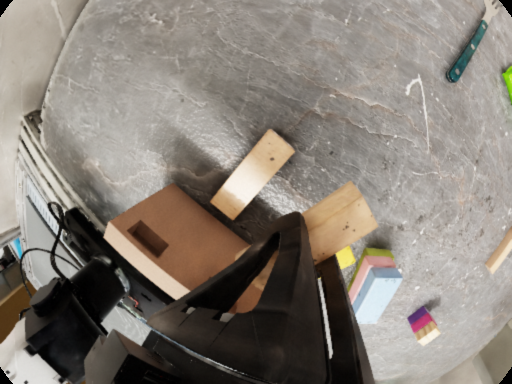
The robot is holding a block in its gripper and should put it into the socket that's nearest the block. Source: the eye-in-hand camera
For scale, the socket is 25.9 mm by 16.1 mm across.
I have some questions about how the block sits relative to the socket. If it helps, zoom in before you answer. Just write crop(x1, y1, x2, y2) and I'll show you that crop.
crop(170, 124, 430, 384)
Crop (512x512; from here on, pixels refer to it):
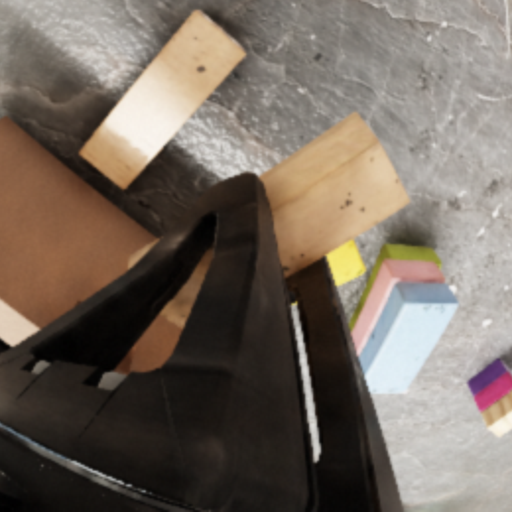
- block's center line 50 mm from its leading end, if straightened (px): (277, 181)

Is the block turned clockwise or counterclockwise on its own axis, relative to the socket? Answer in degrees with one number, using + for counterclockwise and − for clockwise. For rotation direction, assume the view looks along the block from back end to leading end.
16

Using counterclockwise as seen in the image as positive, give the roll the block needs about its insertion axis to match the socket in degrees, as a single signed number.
-16
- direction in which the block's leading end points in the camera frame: [-0.77, 0.56, 0.32]
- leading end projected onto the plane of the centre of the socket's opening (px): (105, 335)

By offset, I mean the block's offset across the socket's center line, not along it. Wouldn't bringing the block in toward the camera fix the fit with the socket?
Yes

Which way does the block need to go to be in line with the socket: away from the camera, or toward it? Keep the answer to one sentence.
It needs to go toward the camera.
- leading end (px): (155, 293)

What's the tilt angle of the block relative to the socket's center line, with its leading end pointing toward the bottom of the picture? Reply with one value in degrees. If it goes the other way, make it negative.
-12

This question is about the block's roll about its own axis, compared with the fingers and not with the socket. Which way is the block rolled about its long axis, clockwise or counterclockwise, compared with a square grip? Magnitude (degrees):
counterclockwise, 7 degrees
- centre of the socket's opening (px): (102, 336)
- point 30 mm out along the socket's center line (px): (157, 290)

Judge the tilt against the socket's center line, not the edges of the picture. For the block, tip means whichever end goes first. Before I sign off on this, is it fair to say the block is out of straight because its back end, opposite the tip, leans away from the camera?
Yes
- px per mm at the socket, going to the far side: 2.1
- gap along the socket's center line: 27.5 mm
